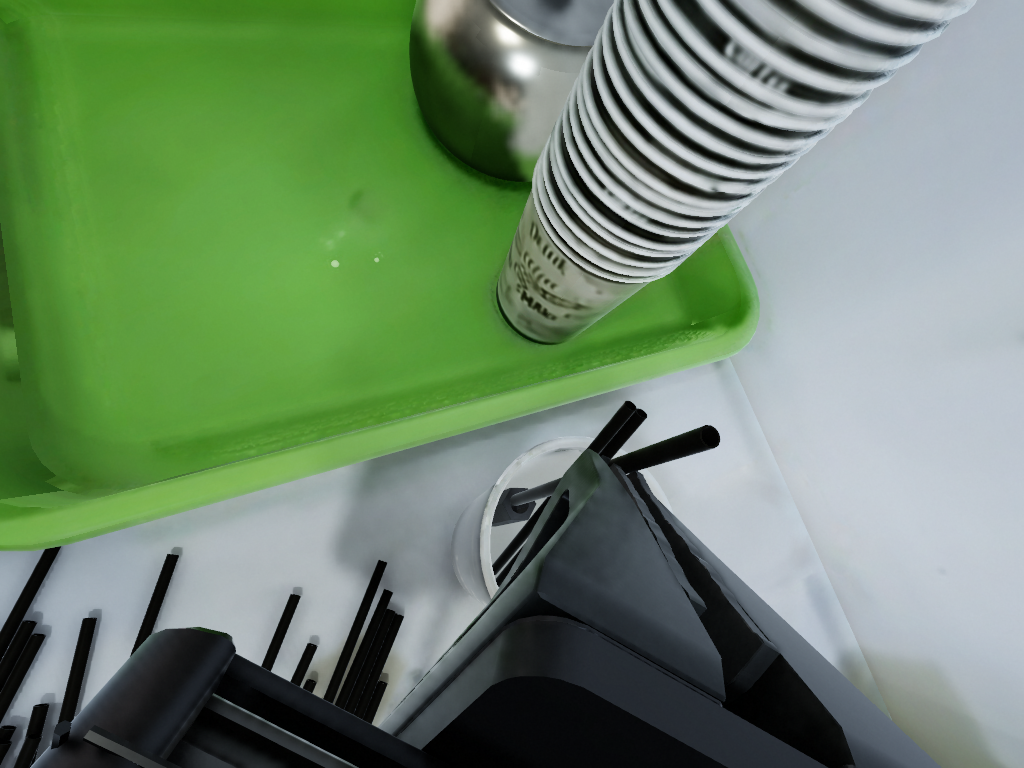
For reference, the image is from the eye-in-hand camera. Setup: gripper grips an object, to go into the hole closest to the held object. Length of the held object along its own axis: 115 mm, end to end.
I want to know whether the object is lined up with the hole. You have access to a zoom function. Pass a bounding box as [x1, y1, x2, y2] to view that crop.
[480, 460, 580, 560]
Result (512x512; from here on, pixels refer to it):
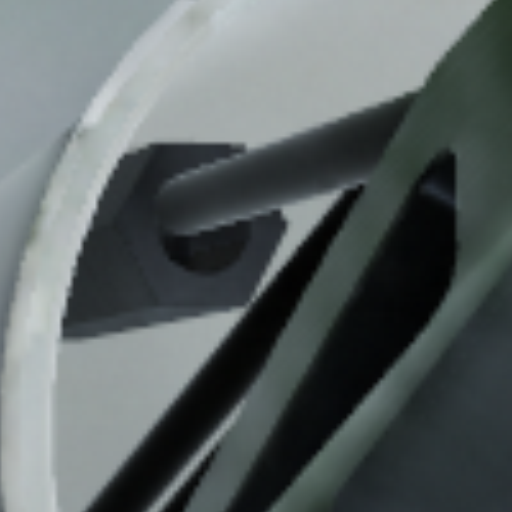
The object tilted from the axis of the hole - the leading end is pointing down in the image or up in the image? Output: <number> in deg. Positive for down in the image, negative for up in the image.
-0.1
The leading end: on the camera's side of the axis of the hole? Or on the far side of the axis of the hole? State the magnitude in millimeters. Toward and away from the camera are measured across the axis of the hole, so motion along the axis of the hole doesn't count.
1.9 mm to the camera's side
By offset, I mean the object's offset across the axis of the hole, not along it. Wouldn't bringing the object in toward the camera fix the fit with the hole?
No
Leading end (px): (182, 205)
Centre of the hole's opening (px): (203, 223)
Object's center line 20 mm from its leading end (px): (270, 177)
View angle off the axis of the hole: 18.9°
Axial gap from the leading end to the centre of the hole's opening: 2.1 mm
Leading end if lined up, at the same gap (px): (212, 220)
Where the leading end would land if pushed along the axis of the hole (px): (173, 208)
